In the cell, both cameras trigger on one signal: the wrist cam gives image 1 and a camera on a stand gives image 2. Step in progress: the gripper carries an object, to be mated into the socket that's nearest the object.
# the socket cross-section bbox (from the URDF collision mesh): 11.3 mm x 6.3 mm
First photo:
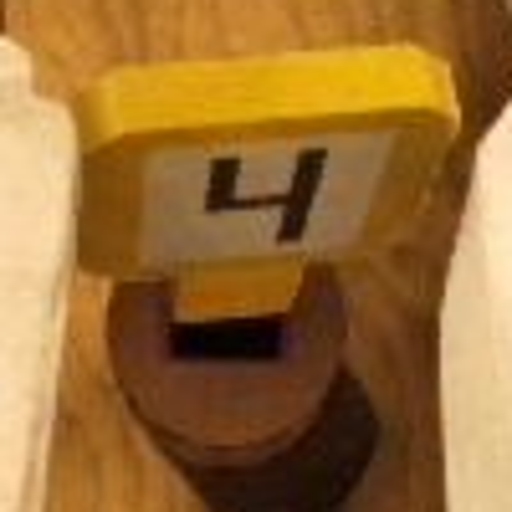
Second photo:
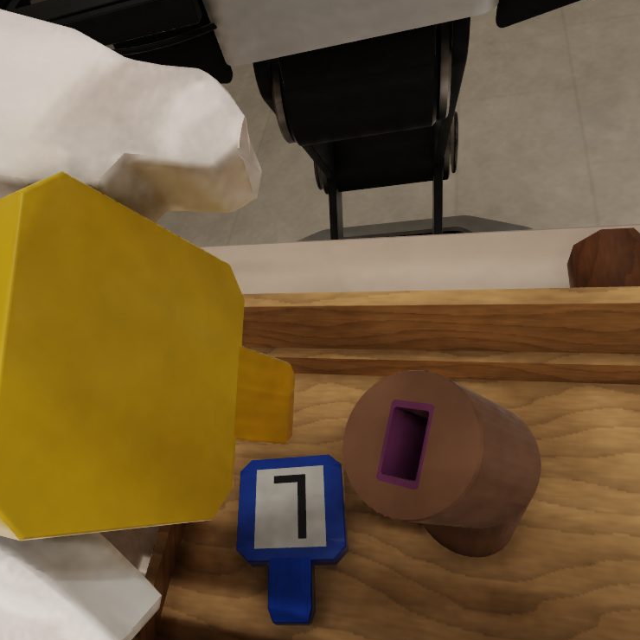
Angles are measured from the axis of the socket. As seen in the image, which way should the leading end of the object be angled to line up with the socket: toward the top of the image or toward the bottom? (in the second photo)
bottom
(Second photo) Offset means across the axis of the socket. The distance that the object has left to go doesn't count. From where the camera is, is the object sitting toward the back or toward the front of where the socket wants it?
back
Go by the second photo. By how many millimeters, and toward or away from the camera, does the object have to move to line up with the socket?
2.1 mm toward the camera.
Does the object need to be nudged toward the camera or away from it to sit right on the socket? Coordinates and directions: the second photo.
Toward it
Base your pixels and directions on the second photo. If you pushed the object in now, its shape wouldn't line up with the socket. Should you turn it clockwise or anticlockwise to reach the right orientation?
Turn it clockwise.
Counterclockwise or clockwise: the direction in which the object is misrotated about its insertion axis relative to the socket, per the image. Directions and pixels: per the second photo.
counterclockwise
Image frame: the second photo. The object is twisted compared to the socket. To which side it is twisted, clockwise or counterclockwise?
Counterclockwise
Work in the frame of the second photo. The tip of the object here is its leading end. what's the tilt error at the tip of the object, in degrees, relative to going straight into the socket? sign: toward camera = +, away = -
-12.1°
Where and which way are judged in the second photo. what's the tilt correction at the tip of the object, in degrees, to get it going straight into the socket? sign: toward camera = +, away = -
+12.1°
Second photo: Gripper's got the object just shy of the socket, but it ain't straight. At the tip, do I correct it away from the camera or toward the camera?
Toward
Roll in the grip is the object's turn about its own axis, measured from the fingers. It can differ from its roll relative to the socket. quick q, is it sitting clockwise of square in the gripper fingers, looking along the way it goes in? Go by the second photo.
no
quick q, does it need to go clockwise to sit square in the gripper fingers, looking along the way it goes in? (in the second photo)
yes
